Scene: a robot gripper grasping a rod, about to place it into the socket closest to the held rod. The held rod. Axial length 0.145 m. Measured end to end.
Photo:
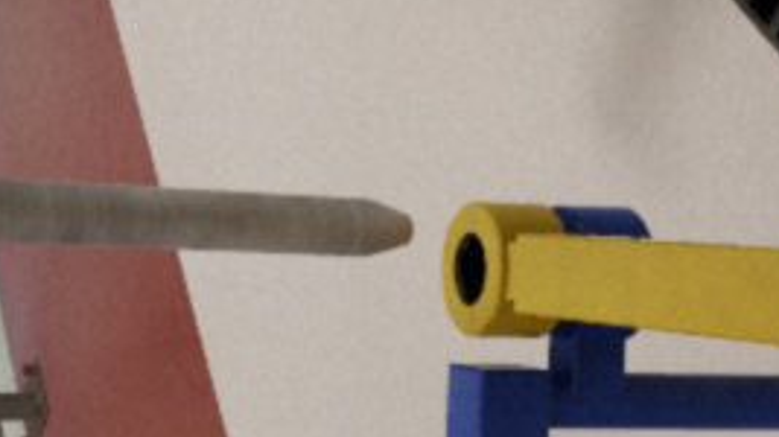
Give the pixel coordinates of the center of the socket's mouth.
(469, 269)
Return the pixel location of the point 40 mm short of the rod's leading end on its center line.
(77, 214)
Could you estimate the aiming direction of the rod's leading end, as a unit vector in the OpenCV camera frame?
[0.86, 0.05, 0.52]
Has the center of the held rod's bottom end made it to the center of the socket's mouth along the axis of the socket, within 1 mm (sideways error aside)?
no
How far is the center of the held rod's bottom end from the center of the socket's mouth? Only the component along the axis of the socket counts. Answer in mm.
7.6 mm
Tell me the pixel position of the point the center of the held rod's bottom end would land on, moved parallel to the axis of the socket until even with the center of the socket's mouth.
(470, 231)
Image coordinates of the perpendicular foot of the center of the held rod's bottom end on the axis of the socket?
(402, 267)
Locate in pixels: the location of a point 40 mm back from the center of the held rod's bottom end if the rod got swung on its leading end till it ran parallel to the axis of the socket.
(28, 219)
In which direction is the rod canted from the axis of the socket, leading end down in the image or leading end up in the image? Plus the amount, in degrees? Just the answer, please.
down, 1°
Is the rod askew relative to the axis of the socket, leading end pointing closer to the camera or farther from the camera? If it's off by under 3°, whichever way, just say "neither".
farther
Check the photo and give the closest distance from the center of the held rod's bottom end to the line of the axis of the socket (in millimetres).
3.9 mm
